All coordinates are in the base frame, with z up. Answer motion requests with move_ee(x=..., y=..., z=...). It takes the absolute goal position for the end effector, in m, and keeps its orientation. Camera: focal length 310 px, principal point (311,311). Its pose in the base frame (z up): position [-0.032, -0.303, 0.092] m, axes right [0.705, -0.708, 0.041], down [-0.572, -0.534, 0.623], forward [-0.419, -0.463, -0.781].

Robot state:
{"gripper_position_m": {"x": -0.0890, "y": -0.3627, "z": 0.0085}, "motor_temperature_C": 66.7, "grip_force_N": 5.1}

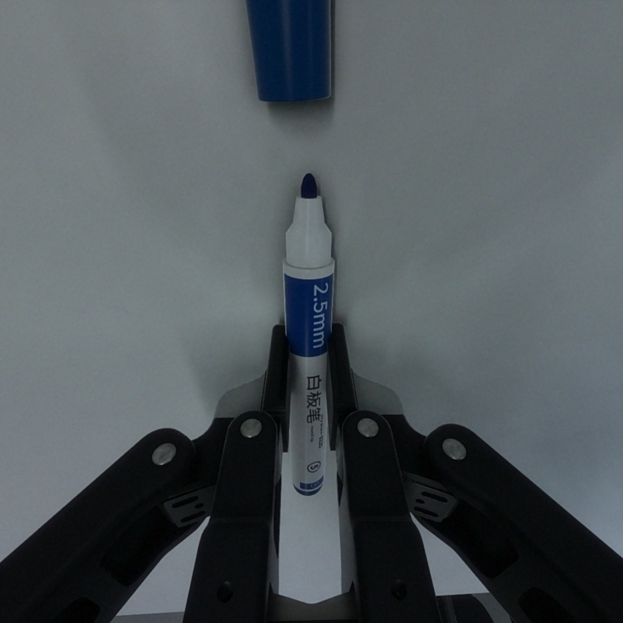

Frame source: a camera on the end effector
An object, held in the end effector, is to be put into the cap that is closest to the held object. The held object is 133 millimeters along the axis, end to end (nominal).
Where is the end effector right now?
{"x": -0.0890, "y": -0.3627, "z": 0.0085}

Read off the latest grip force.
5.1 N
